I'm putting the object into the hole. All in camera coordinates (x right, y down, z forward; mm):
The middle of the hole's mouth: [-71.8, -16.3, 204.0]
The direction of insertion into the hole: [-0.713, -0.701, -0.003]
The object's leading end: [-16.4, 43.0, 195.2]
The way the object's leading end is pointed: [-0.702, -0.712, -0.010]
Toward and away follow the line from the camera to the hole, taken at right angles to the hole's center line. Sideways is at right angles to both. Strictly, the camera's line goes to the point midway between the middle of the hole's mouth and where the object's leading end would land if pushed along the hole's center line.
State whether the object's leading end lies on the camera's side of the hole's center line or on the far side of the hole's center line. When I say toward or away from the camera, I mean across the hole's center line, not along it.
Camera's side
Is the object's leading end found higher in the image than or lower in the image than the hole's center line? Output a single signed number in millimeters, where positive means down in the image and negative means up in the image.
5
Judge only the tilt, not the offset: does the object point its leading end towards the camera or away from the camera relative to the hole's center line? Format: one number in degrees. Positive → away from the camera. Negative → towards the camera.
-1
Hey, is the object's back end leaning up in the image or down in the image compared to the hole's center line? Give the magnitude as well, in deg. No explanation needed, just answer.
Down, 1 degree
